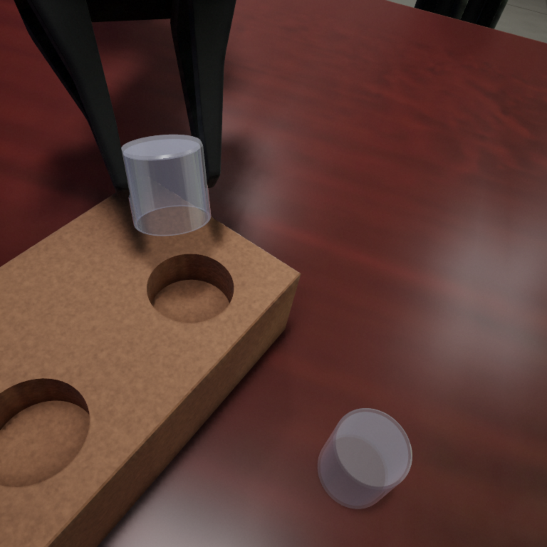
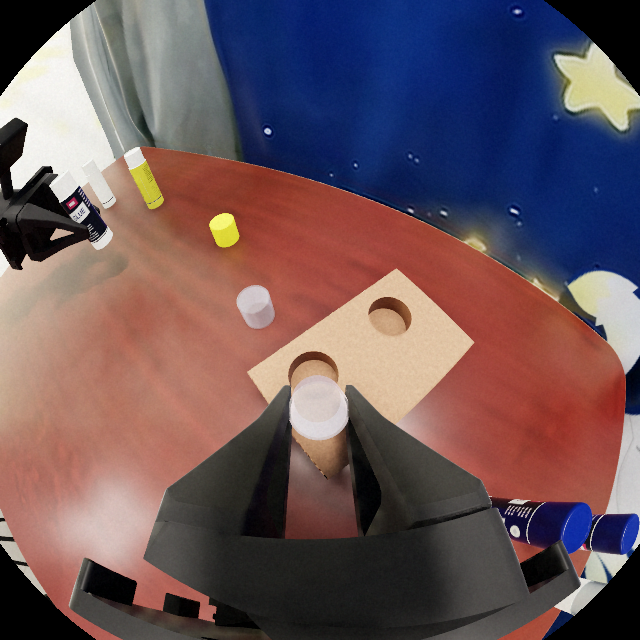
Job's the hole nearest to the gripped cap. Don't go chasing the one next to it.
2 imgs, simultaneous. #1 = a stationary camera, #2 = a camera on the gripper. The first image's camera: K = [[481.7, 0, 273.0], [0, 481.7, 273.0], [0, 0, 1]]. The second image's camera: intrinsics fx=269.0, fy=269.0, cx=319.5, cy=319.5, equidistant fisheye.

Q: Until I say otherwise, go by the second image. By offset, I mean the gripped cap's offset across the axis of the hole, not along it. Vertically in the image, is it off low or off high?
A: Low
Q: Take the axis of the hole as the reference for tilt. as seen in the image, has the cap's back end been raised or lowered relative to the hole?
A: it's been lowered.
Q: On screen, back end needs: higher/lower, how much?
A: Higher, 23°
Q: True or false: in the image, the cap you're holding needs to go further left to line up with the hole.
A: True
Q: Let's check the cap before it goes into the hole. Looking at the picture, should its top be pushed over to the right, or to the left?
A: Left
